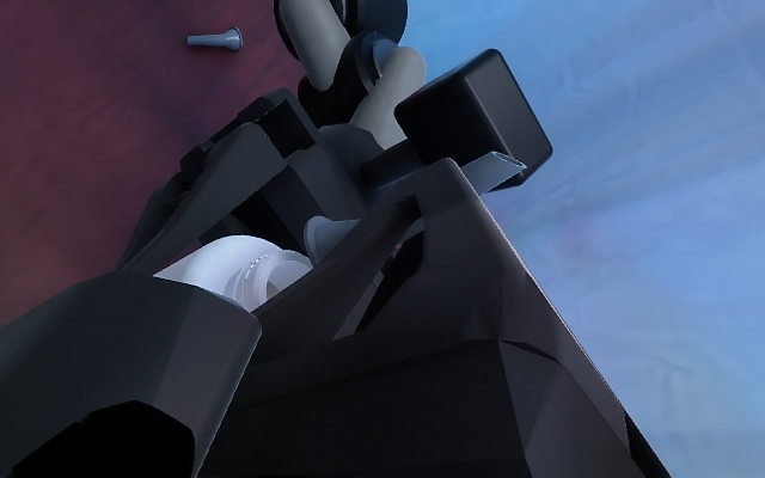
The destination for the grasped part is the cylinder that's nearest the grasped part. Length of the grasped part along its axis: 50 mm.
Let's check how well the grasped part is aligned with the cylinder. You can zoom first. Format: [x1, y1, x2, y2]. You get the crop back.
[210, 60, 600, 450]
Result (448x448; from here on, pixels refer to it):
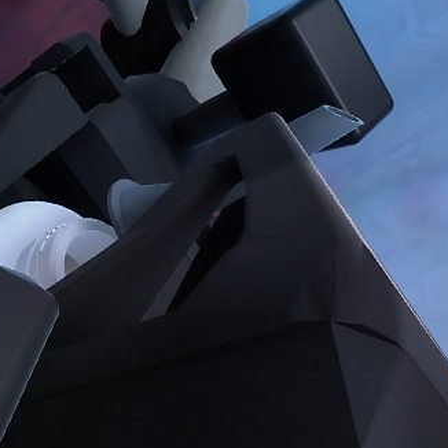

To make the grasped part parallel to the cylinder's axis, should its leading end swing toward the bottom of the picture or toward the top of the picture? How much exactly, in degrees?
up, 6 deg

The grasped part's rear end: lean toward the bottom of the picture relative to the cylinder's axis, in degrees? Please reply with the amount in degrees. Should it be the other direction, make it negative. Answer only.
-6

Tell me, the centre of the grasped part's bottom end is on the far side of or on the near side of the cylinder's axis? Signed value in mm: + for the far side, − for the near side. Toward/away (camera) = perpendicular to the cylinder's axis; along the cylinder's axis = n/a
7.9

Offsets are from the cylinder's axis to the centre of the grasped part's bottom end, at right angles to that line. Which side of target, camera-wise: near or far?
Far.

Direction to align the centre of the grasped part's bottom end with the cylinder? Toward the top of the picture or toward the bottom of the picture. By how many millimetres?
down, 5.3 mm

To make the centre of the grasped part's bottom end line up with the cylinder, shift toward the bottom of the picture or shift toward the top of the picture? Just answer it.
down

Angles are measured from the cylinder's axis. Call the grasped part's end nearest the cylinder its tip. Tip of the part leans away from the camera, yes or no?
No

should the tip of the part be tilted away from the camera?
yes
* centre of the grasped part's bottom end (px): (142, 228)
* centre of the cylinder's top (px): (101, 273)
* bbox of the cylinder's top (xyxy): [51, 217, 144, 332]
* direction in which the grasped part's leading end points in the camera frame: [-0.81, 0.46, 0.36]
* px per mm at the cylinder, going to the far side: 3.5
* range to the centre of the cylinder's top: 13.1 cm
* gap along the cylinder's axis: 8.5 mm
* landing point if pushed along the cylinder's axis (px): (116, 240)
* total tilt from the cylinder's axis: 15 deg
